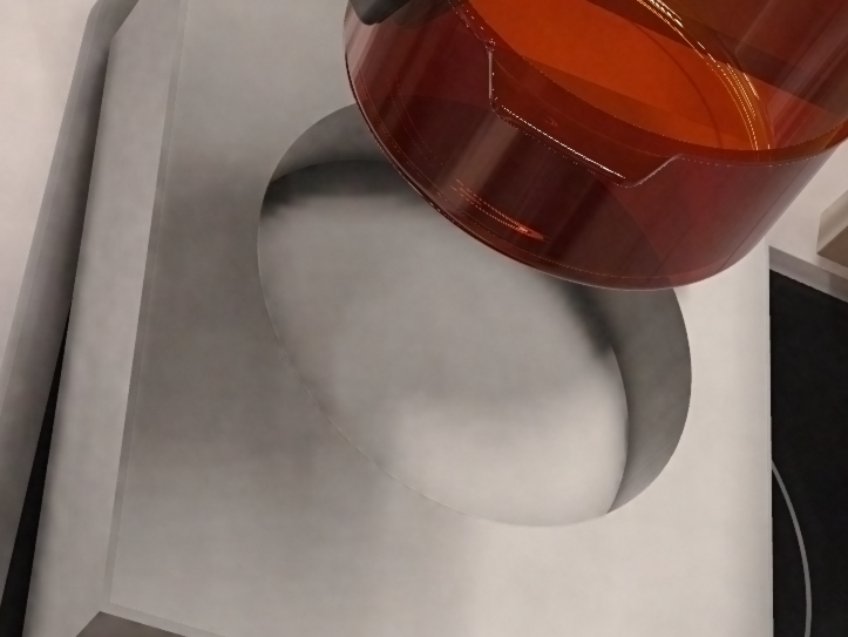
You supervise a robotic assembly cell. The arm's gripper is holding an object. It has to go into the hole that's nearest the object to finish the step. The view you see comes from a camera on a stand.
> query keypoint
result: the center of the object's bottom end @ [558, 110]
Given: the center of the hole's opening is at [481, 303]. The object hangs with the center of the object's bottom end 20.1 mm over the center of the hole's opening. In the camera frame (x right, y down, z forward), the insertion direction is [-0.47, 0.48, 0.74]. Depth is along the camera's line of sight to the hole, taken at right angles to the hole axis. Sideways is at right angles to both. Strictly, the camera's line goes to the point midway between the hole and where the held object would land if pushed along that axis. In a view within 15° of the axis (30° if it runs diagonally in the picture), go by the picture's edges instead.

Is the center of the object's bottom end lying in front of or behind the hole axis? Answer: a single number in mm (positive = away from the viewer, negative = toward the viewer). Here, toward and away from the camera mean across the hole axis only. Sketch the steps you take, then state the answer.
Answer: Lower end at [558, 110], hole at [481, 303]
Gap along the axis ≈ 20.1 mm
Pushed straight in, it lands at [501, 173]
Its miss has a component of 108.5 px away from the viewer
Scale that way ≈ 4.21 px/mm
Offset = 108.5 / 4.21 = 25.8 mm
=> +25.8
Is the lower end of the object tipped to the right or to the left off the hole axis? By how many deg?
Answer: Right, 8°
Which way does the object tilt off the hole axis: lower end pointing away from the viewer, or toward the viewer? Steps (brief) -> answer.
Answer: Lower end at [558, 110]
20 mm back along its center line: [608, 31]
If it were straight, that would be at [619, 45]
The difference has a component of 3.3 px away from the viewer
At about 4.08 px/mm, that's 3.3 / 4.08 = 0.8 mm
Its rear end leans asin(0.8 / 20) = 2° that way, so its lower end points toward the viewer
=> Toward
